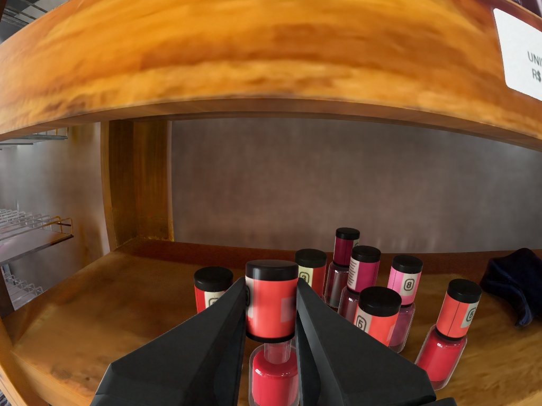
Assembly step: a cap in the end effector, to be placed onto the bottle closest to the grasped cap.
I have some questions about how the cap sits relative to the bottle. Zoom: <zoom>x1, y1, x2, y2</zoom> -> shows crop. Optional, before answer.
<zoom>200, 180, 400, 380</zoom>
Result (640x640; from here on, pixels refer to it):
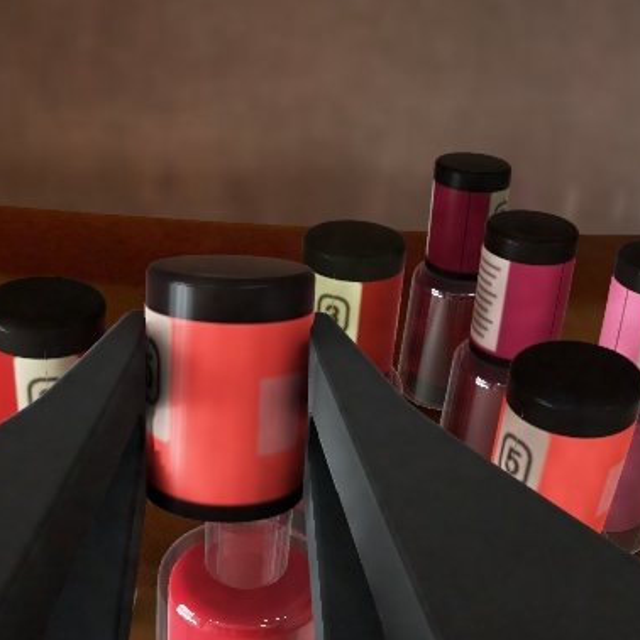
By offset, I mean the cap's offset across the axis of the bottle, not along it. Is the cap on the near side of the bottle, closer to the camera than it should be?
Yes
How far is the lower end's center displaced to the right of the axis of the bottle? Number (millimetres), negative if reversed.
-4
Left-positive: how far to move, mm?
-4 mm
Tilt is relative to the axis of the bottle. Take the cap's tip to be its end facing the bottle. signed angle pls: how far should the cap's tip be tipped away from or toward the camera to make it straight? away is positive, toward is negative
+15°
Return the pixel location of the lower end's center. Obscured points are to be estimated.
(223, 489)
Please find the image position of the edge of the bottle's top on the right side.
(293, 509)
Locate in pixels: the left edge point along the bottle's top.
(205, 506)
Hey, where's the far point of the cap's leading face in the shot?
(226, 460)
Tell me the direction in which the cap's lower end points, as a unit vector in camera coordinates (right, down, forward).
[-0.03, 1.00, -0.07]
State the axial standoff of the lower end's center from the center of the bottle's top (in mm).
10 mm
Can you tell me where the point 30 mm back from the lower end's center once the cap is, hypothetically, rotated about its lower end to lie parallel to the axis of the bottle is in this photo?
(231, 298)
